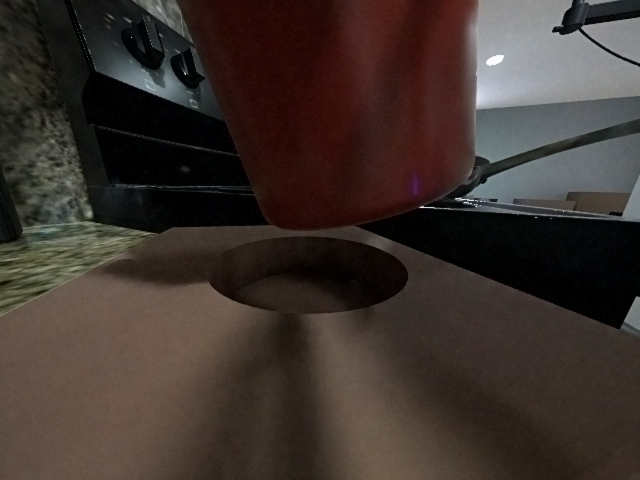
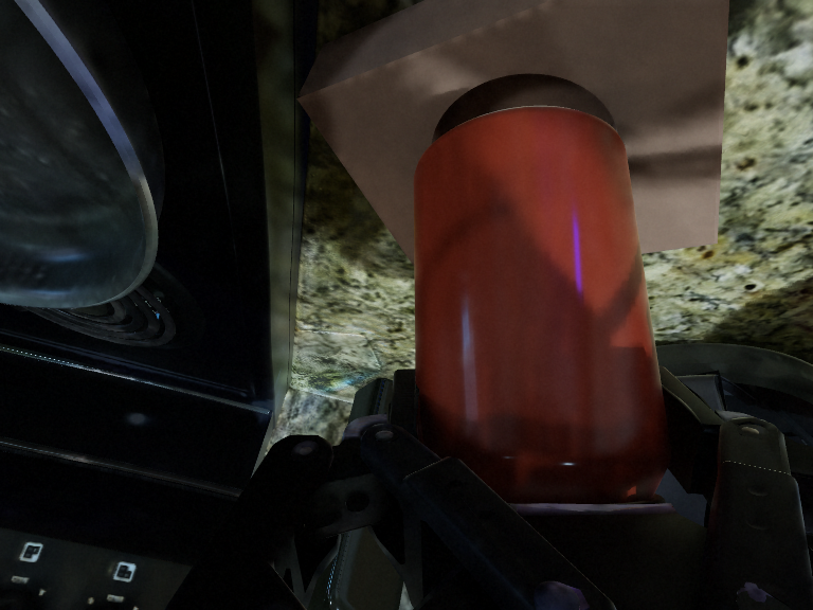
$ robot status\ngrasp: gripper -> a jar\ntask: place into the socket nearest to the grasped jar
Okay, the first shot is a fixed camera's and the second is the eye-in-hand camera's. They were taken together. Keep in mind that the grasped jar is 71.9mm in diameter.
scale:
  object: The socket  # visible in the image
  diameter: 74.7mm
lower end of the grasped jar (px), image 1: (357, 196)
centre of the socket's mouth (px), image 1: (310, 257)
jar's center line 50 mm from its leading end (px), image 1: (323, 31)
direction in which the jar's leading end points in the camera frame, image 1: [0.27, 0.89, 0.37]
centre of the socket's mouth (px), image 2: (520, 159)
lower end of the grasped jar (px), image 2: (514, 167)
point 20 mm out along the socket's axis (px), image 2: (517, 193)
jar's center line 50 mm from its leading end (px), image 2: (524, 302)
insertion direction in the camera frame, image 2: [0.18, -0.83, 0.53]
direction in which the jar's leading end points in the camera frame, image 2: [0.00, -0.96, 0.28]
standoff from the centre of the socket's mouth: 25.6 mm
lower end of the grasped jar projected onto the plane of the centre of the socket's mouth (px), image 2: (518, 122)
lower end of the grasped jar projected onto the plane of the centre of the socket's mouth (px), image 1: (352, 257)
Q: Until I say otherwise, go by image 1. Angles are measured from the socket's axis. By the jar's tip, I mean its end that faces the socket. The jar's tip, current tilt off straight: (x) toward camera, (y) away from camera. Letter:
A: y
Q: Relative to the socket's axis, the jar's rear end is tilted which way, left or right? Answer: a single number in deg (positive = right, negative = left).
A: -17
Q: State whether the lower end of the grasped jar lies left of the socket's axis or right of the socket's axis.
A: right
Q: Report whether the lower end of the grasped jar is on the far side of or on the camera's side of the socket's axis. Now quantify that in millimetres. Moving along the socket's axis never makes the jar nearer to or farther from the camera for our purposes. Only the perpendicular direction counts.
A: far side, 3.1 mm
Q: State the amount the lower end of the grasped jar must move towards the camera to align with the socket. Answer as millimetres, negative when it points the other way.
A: 3.1
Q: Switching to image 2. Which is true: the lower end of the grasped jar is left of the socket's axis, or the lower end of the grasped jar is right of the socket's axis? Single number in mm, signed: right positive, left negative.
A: -1.9
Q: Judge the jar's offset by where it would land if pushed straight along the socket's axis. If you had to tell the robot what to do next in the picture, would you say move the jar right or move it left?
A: I'd say move it right.
